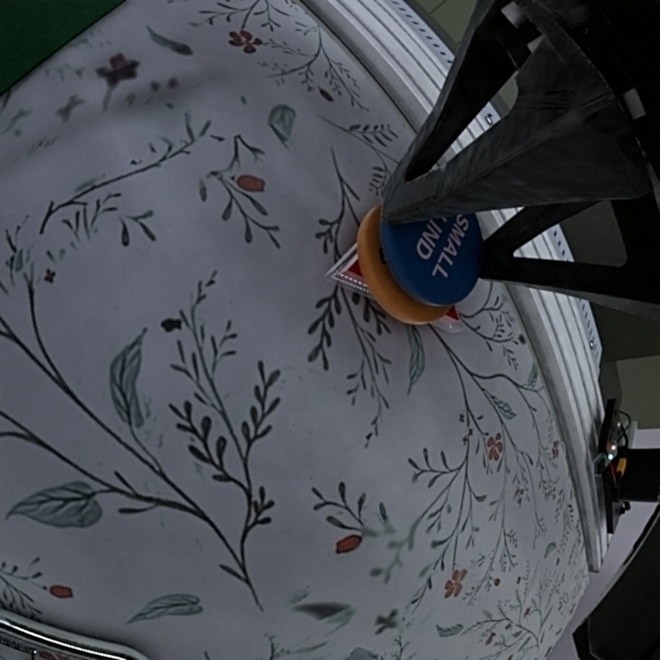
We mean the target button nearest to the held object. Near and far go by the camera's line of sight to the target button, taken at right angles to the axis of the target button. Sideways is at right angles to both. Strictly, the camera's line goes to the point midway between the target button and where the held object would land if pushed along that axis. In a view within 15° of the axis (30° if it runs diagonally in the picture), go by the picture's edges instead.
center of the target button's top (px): (418, 257)
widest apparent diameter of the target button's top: 129 px
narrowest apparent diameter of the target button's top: 84 px
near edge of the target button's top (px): (374, 278)
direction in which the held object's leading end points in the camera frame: [-0.47, -0.05, 0.88]
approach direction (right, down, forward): [-0.50, 0.14, 0.85]
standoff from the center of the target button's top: 0.72 cm
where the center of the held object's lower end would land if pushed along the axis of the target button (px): (418, 245)
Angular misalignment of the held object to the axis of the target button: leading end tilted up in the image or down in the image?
up
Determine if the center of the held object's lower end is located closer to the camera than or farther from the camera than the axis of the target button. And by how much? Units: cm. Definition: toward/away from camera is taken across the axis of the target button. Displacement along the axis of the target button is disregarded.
0.35 cm farther
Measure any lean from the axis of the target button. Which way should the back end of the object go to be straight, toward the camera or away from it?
Away from the camera, by 7°.
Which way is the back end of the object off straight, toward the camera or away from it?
Toward the camera, by 7°.
